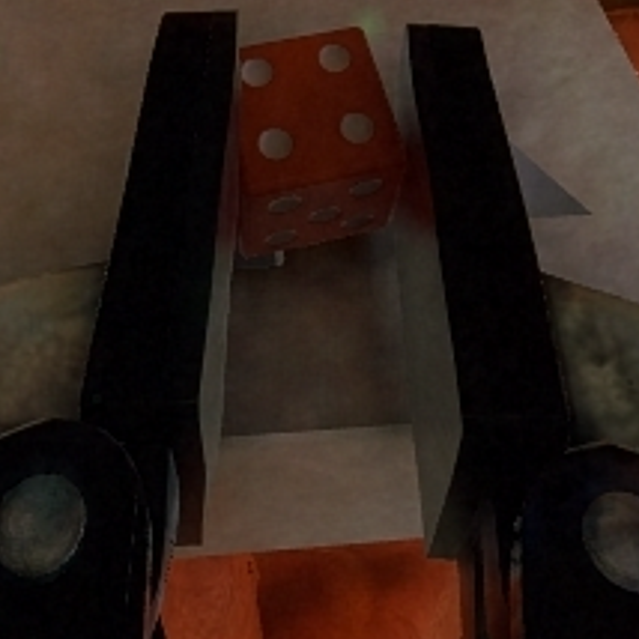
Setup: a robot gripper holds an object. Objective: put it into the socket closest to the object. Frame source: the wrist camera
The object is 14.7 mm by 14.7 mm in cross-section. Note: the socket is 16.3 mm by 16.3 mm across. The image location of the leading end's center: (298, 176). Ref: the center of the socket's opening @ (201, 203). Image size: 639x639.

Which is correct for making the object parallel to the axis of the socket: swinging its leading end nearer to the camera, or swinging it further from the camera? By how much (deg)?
nearer, 13°
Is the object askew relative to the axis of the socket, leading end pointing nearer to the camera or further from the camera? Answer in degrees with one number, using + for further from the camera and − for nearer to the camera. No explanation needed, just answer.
13
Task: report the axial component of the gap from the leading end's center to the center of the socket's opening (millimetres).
6.5 mm
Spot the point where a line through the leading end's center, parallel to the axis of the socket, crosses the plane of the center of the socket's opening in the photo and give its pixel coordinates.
(295, 215)
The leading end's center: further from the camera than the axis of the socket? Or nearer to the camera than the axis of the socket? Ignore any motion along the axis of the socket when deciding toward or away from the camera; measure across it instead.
nearer
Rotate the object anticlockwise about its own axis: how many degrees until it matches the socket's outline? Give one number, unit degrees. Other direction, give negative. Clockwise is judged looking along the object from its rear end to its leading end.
-9
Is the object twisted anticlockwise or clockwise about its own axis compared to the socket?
anticlockwise
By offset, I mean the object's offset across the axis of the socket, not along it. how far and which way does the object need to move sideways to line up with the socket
10.0 mm left
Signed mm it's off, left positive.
-10.0 mm
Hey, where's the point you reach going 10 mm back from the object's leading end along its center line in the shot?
(304, 128)
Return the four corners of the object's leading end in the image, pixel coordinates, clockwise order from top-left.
(212, 125), (348, 99), (390, 229), (242, 261)
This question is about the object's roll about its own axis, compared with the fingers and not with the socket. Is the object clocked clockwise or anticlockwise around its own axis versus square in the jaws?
anticlockwise
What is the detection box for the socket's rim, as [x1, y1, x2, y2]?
[120, 139, 285, 275]
